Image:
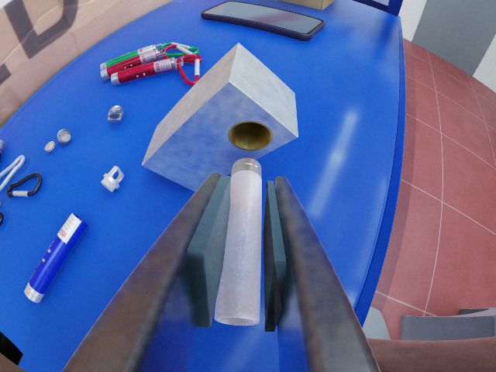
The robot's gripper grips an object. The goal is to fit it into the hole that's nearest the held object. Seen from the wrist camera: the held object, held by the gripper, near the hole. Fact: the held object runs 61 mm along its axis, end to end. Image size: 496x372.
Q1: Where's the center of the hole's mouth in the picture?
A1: (250, 136)
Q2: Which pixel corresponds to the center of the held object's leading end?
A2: (247, 166)
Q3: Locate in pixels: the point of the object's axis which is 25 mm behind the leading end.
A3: (241, 215)
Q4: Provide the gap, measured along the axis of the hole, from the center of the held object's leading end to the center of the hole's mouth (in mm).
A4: 7.5
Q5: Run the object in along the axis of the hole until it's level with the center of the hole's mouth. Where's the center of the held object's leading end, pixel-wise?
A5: (248, 152)
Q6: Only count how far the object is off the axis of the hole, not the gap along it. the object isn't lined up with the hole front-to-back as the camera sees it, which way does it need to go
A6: forward, toward the camera
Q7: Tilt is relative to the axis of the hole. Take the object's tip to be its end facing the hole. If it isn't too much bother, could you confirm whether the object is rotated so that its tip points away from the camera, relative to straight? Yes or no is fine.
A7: Yes
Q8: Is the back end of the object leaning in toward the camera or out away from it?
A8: toward
